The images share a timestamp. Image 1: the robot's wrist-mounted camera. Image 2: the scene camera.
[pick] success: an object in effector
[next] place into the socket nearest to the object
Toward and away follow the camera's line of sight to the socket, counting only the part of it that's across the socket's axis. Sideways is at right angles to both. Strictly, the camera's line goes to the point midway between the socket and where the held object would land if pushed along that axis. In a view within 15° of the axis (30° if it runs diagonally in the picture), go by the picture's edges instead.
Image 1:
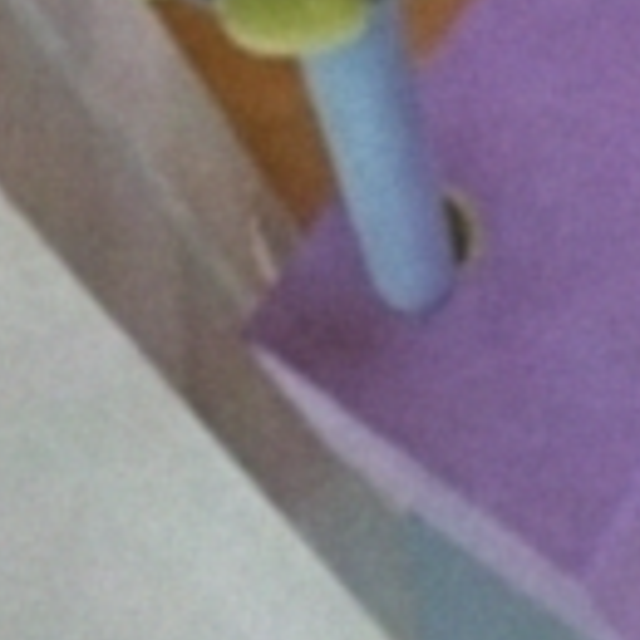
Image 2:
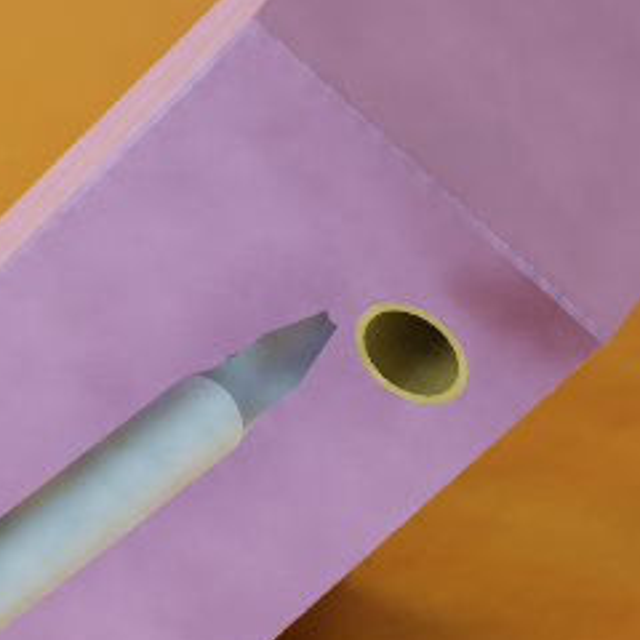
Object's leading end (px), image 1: (425, 311)
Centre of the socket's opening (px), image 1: (425, 239)
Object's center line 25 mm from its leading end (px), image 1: (398, 213)
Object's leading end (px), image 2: (326, 321)
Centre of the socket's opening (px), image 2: (411, 353)
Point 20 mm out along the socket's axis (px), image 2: (273, 537)
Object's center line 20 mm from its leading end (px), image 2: (141, 464)
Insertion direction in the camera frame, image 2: [0.45, -0.58, 0.68]
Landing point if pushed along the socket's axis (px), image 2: (381, 249)
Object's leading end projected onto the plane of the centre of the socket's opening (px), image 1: (450, 350)
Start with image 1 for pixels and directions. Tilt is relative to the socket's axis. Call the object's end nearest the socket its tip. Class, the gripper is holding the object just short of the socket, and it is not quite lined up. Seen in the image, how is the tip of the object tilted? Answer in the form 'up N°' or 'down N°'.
up 6°
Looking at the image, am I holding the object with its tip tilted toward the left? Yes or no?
Yes
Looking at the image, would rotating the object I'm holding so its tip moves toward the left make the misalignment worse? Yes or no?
Yes
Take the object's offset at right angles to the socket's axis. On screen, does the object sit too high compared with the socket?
No
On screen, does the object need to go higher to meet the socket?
Yes
